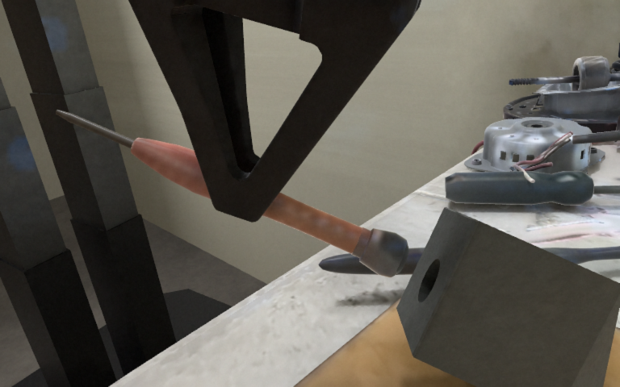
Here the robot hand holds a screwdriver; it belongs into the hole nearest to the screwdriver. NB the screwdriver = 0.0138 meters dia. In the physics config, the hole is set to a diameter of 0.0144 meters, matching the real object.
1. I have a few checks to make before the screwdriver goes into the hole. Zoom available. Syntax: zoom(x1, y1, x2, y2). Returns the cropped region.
zoom(230, 120, 490, 380)
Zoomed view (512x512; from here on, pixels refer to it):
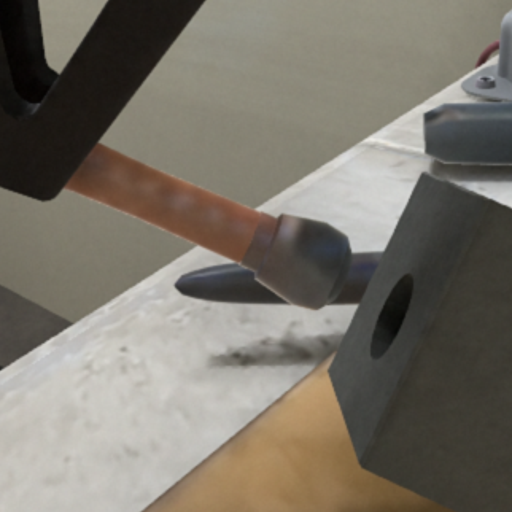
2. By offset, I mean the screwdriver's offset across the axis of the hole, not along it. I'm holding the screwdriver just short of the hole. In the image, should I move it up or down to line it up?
down
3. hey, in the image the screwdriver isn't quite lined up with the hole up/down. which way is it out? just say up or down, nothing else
up
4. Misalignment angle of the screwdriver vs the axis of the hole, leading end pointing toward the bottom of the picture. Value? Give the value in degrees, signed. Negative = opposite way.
-1
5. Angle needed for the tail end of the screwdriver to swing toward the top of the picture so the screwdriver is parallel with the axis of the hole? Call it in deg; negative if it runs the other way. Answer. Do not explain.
1
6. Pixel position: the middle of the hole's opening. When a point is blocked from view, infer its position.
(391, 316)
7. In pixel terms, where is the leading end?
(341, 277)
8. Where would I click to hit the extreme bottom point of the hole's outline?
(372, 359)
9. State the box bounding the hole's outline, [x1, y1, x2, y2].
[370, 273, 413, 359]
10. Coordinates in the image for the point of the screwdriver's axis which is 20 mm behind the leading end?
(223, 226)
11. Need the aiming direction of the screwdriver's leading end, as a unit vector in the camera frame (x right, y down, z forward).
[0.92, 0.39, -0.05]
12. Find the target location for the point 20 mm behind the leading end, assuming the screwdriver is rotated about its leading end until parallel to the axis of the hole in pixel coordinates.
(224, 224)
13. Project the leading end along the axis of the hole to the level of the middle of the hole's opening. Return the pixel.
(396, 302)
